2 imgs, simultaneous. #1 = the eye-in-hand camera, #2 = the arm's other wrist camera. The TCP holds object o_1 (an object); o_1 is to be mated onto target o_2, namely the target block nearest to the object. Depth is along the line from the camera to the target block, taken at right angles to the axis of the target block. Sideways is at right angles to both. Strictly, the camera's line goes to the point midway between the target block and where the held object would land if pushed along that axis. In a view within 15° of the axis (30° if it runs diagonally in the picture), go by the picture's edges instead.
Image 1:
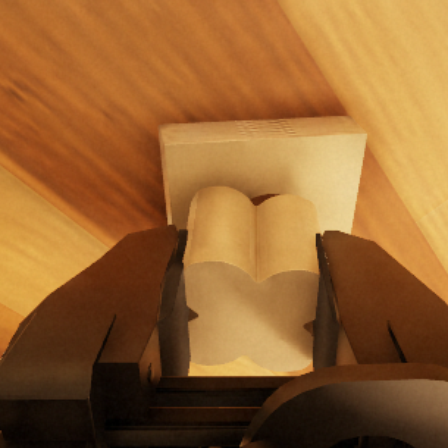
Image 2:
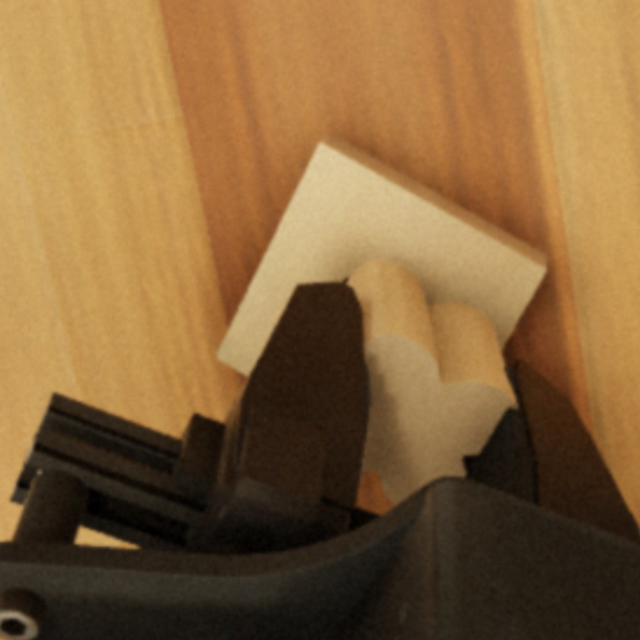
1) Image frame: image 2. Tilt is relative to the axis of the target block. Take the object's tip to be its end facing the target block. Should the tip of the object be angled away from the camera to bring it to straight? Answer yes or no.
yes

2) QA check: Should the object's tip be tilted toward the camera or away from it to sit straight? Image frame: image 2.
The tip should be tilted 4.0° away from the camera.

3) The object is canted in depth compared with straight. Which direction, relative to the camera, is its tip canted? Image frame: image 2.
Toward the camera

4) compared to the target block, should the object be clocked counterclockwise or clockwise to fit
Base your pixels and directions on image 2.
counterclockwise

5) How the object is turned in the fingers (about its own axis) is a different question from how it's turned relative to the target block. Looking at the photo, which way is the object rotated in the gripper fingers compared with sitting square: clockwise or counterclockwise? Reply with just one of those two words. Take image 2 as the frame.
clockwise

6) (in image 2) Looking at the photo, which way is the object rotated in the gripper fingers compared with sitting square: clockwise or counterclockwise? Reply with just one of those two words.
clockwise

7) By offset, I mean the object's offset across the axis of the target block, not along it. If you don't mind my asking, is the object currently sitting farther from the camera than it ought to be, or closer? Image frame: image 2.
farther

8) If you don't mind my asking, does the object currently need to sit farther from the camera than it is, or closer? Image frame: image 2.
closer

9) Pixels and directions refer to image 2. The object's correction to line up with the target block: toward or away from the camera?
Toward

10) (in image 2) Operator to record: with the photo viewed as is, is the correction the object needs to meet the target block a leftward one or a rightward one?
Leftward

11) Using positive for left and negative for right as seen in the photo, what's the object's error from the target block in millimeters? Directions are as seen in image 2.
-5 mm

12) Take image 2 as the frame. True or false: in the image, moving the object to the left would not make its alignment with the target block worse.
True

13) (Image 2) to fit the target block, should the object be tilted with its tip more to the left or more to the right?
right
